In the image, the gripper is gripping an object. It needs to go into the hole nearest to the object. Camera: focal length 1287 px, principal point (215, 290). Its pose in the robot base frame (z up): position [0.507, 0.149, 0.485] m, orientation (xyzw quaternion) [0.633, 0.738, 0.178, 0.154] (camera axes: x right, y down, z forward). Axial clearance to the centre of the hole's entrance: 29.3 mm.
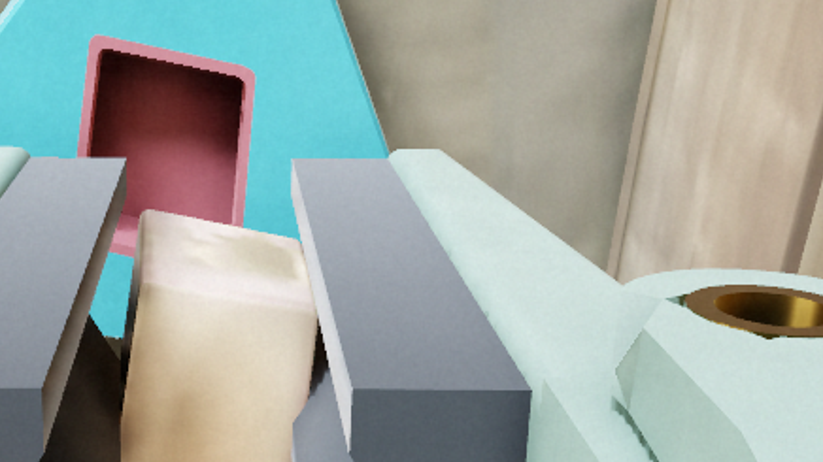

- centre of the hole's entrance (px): (167, 163)
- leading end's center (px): (214, 331)
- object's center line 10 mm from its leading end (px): (213, 393)
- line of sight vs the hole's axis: 22°
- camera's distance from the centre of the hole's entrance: 13.2 cm
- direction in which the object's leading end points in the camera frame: [0.01, -0.45, 0.89]
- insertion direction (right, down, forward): [0.00, -0.46, 0.89]
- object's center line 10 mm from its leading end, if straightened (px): (214, 394)
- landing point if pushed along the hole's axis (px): (215, 193)
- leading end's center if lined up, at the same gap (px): (154, 295)
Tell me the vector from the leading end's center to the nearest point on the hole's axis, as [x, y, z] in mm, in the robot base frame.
[-2.5, -5.3, 0.0]
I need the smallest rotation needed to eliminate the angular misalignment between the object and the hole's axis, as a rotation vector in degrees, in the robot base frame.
[0, 1, 0]
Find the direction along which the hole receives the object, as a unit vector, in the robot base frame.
[0.00, 0.00, -1.00]
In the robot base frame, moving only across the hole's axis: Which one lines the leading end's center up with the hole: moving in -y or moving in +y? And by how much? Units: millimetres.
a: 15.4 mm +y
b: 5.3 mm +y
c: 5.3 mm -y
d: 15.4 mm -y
c
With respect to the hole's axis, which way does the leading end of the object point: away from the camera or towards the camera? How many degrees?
1° away
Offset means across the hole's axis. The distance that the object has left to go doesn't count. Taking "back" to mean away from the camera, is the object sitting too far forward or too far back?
too far back
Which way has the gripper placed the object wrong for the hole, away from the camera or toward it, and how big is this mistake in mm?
Away from the camera, 3.0 mm.
